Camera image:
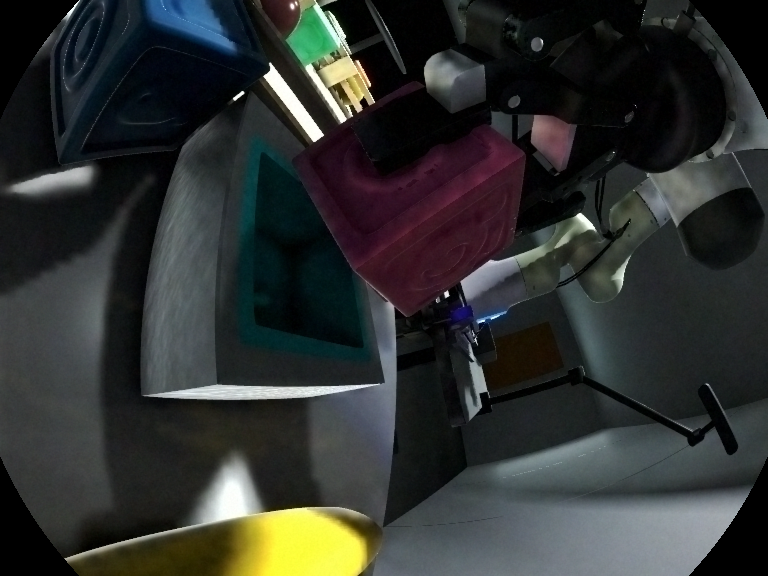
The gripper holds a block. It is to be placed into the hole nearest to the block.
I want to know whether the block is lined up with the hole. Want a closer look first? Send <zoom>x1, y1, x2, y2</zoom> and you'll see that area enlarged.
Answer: <zoom>90, 0, 540, 450</zoom>
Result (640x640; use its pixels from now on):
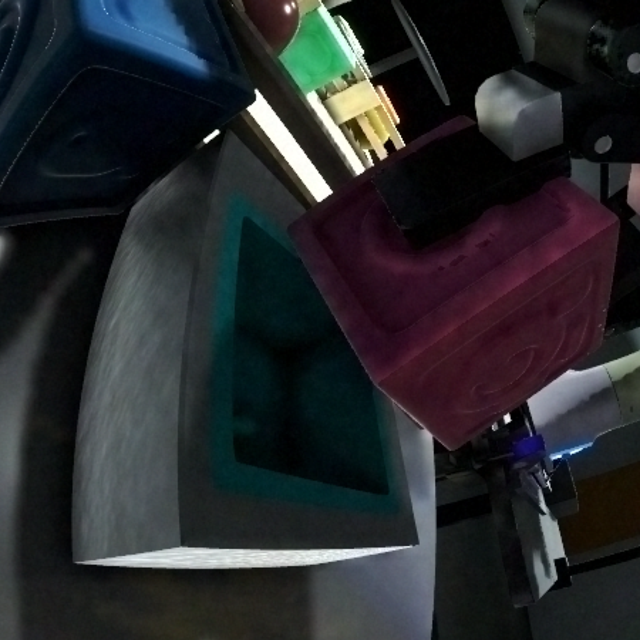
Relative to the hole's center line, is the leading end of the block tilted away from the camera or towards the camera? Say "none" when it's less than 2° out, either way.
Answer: Towards
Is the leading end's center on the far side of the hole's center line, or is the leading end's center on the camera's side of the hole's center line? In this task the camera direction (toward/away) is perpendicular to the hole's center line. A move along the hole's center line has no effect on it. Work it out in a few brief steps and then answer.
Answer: Leading end at x=370, y=346, hole at x=318, y=363
Gap along the axis ≈ 10.5 mm
Pushed straight in, it lands at x=335, y=360
Its miss has a component of 16.4 px away from the camera
Scale that way ≈ 1.77 px/mm
Offset = 16.4 / 1.77 = 9.3 mm
Answer: Far side
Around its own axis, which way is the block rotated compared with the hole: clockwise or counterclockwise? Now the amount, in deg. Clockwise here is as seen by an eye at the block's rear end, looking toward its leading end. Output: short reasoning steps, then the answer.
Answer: Across its leading end, its midline runs from x=332, y=284 to x=422, y=429
Matched to the hole, that would run from x=332, y=284 to x=422, y=429
So it's rolled about 0°
Answer: 0°
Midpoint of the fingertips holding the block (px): x=420, y=292
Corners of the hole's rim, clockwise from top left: x=244, y=209, x=360, y=318, x=390, y=497, x=234, y=461
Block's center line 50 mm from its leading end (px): x=531, y=236
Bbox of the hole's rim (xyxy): [234, 209, 390, 497]
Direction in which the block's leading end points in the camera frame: [-0.82, 0.57, 0.09]
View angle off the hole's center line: 63°
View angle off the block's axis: 85°
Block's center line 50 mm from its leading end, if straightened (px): x=565, y=274
